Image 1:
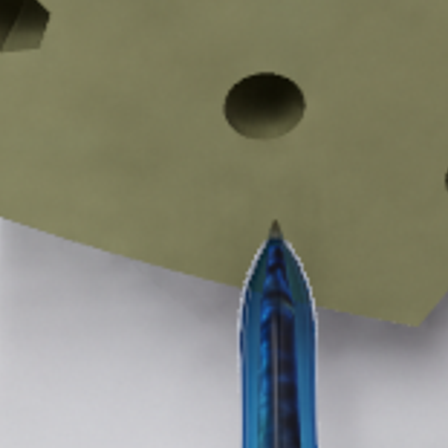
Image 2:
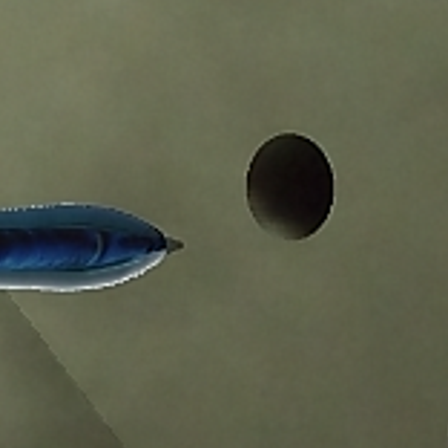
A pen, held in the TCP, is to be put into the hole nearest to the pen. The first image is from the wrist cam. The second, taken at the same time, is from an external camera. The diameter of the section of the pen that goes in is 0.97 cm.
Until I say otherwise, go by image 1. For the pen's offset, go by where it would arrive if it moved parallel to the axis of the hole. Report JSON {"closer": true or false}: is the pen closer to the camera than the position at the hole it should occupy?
{"closer": false}

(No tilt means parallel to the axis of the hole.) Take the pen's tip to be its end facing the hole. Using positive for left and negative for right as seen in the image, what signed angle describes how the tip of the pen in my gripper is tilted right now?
-3°

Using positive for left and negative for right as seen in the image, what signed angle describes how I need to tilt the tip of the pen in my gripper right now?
3°
